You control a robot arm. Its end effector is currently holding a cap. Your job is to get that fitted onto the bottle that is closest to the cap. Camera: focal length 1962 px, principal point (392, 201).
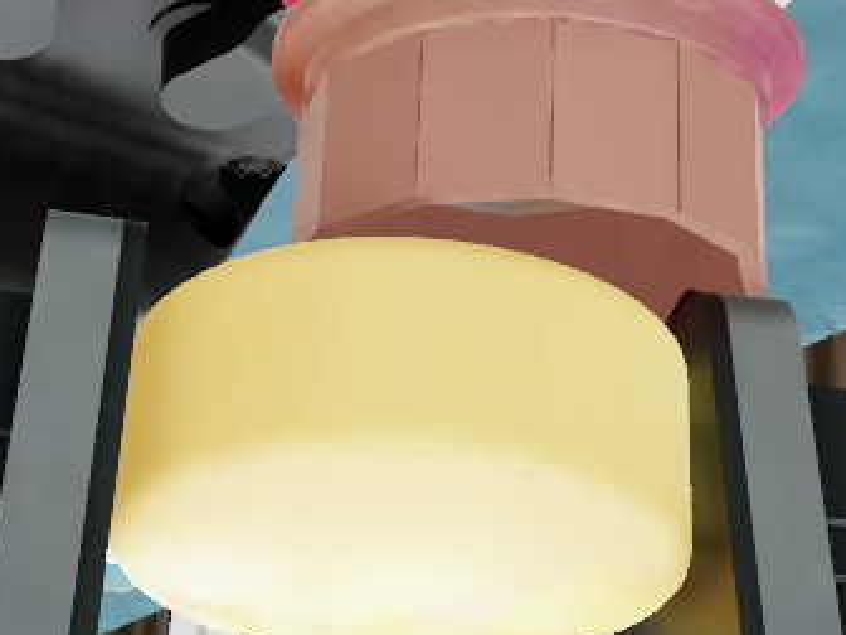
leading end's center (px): (412, 354)
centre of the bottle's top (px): (526, 289)
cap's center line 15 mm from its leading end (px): (404, 558)
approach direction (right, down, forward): [0.06, -0.91, 0.40]
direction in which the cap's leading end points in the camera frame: [0.04, -0.86, 0.51]
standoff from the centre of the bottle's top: 4.5 mm
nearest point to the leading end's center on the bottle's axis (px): (524, 351)
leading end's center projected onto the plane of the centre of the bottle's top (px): (416, 293)
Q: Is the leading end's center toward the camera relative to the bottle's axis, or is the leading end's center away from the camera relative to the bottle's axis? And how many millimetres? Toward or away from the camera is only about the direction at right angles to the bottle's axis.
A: away, 1.9 mm
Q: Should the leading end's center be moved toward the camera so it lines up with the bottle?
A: yes
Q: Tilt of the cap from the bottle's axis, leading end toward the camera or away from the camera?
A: away
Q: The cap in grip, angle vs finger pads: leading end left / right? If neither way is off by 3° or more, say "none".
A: none
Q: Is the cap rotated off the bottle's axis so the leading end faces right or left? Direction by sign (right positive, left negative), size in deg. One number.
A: -1
